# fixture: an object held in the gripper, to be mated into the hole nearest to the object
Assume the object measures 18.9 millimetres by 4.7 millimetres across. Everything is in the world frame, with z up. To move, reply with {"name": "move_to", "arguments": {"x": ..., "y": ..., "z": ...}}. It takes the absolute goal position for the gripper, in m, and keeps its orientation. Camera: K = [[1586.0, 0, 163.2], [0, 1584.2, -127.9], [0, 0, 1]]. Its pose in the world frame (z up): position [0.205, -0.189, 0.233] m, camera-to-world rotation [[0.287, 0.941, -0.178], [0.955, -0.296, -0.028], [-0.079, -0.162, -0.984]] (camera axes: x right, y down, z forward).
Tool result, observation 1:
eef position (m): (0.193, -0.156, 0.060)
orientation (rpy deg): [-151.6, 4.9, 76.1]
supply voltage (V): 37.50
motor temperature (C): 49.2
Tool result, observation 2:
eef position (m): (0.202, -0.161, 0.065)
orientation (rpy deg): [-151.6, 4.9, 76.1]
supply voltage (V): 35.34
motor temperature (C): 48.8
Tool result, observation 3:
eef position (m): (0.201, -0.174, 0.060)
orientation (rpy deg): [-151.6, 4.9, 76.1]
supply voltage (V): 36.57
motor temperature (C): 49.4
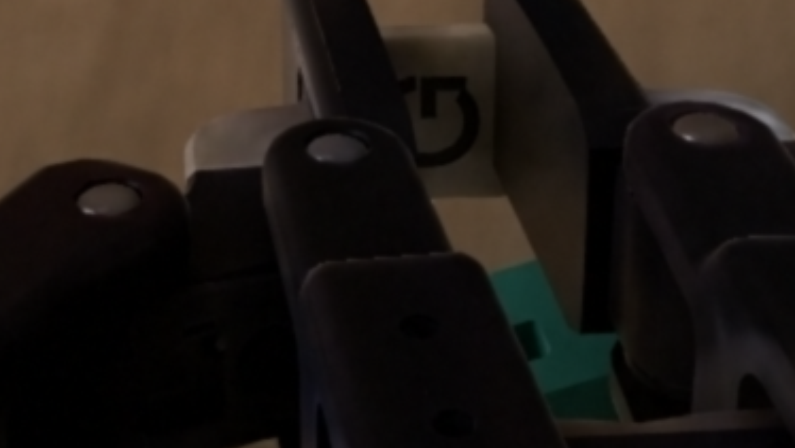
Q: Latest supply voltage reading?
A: 36.57 V
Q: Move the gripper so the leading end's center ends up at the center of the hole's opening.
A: {"name": "move_to", "arguments": {"x": 0.221, "y": -0.176, "z": 0.049}}
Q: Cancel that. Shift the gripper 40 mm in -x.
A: {"name": "move_to", "arguments": {"x": 0.161, "y": -0.174, "z": 0.060}}
